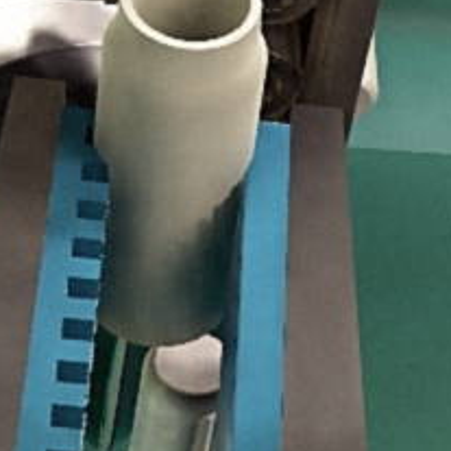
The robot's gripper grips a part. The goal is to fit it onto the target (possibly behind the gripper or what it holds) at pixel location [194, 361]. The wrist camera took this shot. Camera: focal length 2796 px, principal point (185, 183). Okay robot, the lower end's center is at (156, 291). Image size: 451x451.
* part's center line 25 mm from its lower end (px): (184, 56)
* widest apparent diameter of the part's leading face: 150 px
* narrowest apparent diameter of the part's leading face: 116 px
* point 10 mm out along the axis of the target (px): (210, 275)
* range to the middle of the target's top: 20.8 cm
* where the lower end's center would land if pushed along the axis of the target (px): (148, 339)
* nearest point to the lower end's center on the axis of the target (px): (203, 314)
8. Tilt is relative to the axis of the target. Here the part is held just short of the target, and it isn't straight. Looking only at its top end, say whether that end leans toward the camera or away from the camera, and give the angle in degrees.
Toward the camera, 2°
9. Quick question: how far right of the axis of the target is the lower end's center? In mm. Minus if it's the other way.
-3.7
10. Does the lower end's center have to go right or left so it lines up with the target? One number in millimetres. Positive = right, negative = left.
+3.7
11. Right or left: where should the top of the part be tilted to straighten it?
right
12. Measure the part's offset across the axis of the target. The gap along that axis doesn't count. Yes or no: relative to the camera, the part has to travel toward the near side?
Yes
